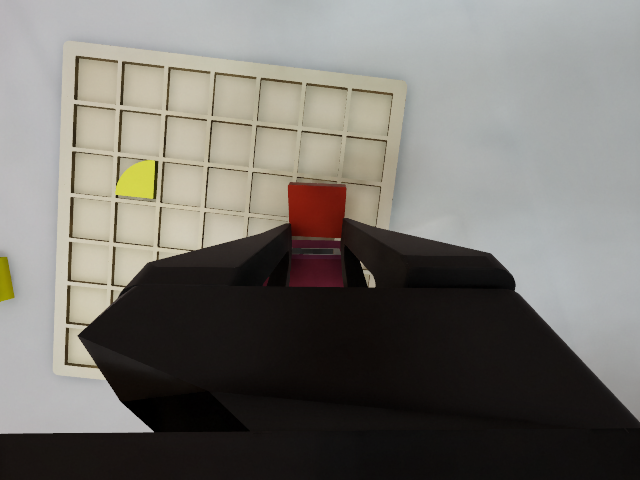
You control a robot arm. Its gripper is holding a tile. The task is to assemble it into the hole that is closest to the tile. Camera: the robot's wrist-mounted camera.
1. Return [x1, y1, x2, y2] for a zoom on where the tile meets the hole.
[250, 150, 380, 280]
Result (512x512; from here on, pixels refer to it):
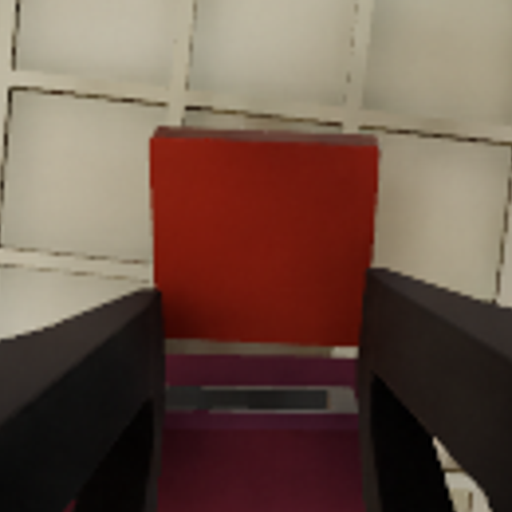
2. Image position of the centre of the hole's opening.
(229, 398)
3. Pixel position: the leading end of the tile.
(261, 335)
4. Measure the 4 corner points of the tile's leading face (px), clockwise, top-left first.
(161, 323), (365, 333), (365, 348), (156, 338)
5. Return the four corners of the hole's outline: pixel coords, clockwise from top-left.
(125, 386), (328, 389), (333, 410), (124, 407)
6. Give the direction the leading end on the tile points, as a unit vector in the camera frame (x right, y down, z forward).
[-0.02, 0.86, 0.51]
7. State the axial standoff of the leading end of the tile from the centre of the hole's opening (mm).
9.4
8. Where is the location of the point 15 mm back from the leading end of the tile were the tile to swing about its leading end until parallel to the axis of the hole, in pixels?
(271, 221)
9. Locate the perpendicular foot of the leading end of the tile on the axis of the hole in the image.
(233, 333)
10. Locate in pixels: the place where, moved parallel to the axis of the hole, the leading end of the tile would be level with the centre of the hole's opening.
(256, 400)
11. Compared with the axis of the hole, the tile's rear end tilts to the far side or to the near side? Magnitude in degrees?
0 degrees
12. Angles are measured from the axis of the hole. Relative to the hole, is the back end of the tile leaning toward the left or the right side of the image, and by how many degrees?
Toward the left side, 3 degrees
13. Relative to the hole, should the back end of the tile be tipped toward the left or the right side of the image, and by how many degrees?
Toward the right side, 3 degrees
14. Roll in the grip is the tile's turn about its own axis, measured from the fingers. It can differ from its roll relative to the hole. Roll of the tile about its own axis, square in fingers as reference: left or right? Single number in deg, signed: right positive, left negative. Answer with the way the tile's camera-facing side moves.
-4
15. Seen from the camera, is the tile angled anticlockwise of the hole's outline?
No
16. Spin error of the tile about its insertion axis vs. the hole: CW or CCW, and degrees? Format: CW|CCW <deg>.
CW 9
